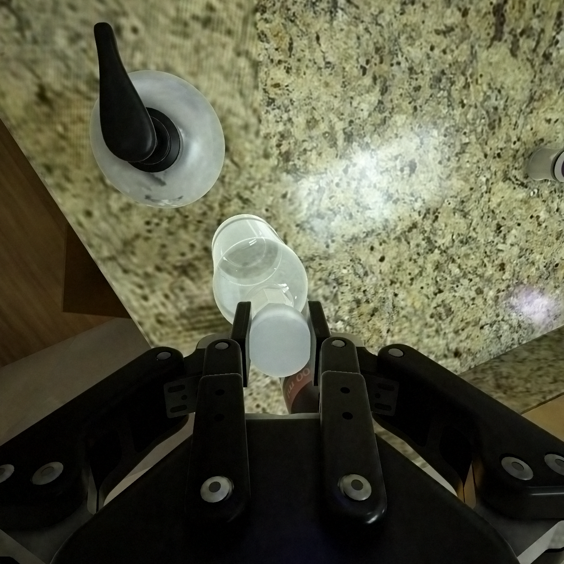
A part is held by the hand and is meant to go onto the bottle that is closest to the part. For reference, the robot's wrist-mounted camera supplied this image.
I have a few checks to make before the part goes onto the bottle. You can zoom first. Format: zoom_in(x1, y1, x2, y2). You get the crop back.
zoom_in(220, 280, 320, 380)
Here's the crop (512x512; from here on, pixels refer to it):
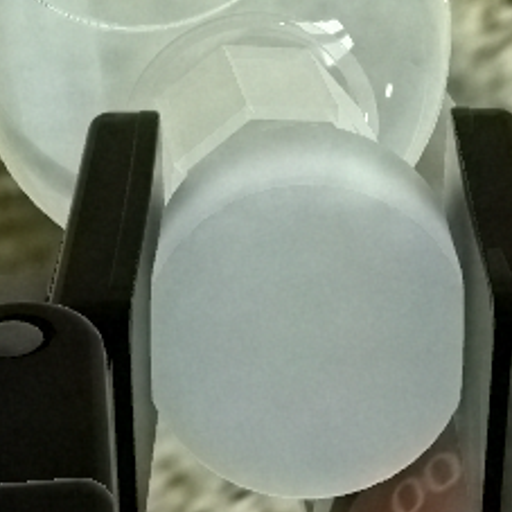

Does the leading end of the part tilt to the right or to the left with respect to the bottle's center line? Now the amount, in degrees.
6° right

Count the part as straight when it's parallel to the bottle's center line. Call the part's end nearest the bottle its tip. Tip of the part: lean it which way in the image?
Left

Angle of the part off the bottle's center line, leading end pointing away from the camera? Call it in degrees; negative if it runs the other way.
13

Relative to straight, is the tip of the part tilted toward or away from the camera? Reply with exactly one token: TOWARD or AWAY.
AWAY

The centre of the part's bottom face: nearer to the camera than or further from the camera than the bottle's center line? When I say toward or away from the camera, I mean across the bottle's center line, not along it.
Further

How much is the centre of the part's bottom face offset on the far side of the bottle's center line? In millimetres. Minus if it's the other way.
1.9
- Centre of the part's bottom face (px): (303, 274)
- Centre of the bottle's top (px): (280, 210)
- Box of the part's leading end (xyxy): [148, 124, 456, 419]
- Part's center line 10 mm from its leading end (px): (305, 311)
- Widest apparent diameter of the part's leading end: 309 px
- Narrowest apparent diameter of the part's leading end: 294 px
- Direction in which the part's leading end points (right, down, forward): [-0.03, -0.18, 0.98]
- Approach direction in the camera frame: [-0.20, -0.34, 0.92]
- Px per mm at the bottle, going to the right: 10.2
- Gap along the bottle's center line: 9.6 mm
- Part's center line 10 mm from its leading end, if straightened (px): (325, 328)
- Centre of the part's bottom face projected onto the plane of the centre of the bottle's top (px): (284, 227)
